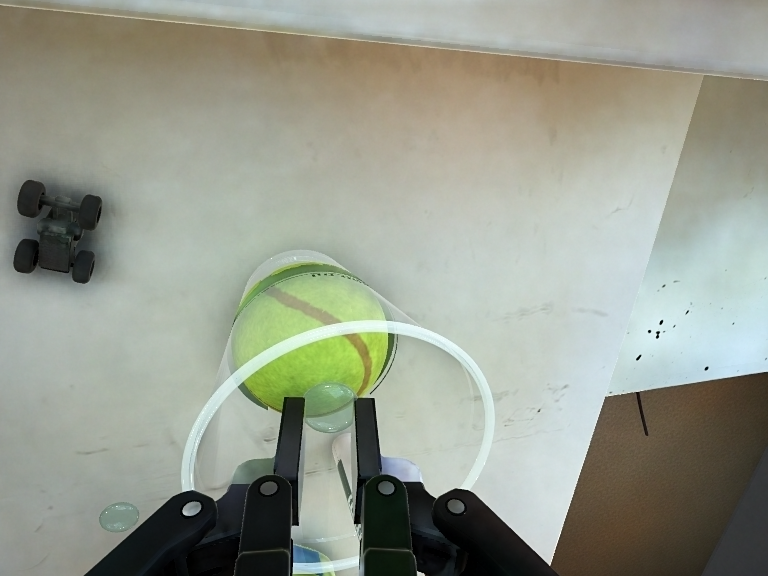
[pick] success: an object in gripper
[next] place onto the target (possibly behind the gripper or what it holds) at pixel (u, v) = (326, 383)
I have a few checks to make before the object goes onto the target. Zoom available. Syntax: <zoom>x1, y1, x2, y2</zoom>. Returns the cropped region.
<zoom>290, 340, 390, 440</zoom>
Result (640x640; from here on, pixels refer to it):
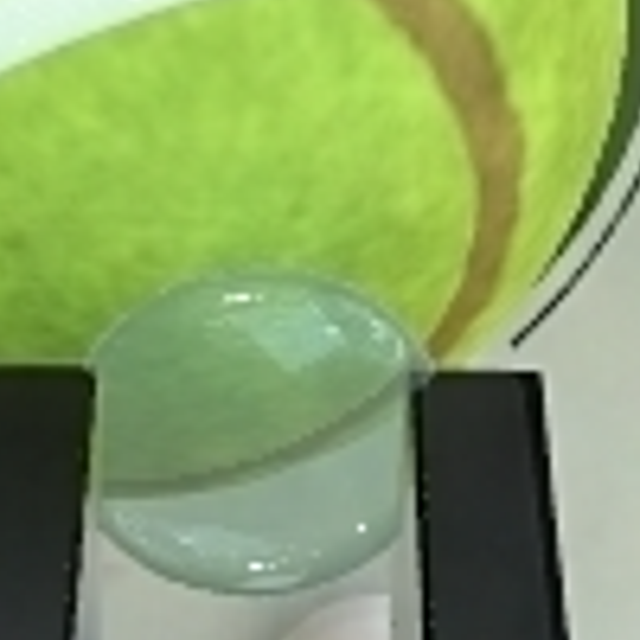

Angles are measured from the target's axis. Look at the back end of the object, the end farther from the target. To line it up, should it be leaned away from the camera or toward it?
Away

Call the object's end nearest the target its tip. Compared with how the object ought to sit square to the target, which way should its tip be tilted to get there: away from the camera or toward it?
Toward it

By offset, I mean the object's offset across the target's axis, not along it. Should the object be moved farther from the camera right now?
No

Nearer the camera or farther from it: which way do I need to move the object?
Nearer the camera.

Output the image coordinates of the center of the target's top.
(232, 281)

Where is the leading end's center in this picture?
(258, 398)

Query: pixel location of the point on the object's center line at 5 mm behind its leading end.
(257, 456)

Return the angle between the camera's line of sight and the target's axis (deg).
38°

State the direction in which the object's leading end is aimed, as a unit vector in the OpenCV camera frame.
[-0.08, -0.42, 0.90]

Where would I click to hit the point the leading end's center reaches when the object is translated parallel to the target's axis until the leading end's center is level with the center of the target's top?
(230, 312)

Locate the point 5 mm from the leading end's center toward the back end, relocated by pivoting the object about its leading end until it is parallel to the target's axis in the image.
(276, 456)
